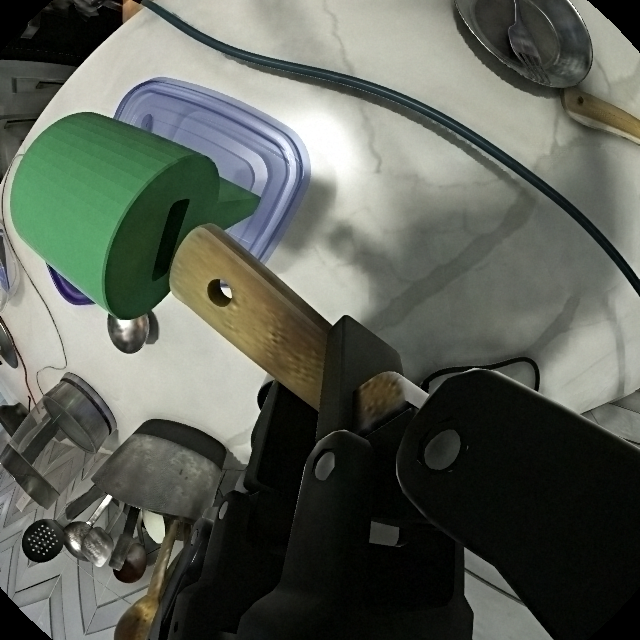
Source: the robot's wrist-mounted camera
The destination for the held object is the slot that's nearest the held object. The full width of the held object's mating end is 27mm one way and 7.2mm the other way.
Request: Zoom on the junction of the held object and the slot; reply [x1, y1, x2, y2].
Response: [40, 80, 360, 400]
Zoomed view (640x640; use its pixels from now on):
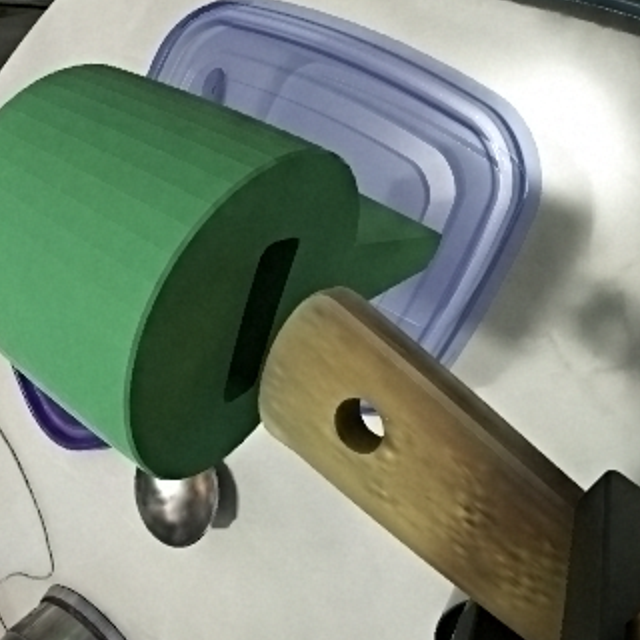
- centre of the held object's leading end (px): (281, 342)
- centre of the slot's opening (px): (257, 323)
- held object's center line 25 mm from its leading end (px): (400, 445)
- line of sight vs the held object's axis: 65°
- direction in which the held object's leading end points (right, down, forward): [-0.77, -0.64, -0.08]
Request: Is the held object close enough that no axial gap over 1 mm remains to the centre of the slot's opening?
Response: no
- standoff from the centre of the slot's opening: 8.4 mm
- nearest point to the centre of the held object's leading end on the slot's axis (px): (296, 345)
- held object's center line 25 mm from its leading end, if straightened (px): (417, 421)
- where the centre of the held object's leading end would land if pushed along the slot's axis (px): (241, 318)
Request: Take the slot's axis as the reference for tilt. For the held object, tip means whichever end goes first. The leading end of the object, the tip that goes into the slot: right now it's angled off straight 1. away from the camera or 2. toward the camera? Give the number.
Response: 1
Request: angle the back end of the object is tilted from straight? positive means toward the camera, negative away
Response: +2°
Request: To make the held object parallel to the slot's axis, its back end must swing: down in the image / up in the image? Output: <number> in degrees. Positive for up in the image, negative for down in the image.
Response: 10
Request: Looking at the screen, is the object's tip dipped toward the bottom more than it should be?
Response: No
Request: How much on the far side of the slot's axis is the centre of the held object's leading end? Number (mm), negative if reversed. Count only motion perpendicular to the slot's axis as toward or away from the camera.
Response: -6.2
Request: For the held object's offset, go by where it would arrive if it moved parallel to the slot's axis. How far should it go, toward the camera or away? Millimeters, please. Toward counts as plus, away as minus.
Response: -6.2 mm
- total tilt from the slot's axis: 10°
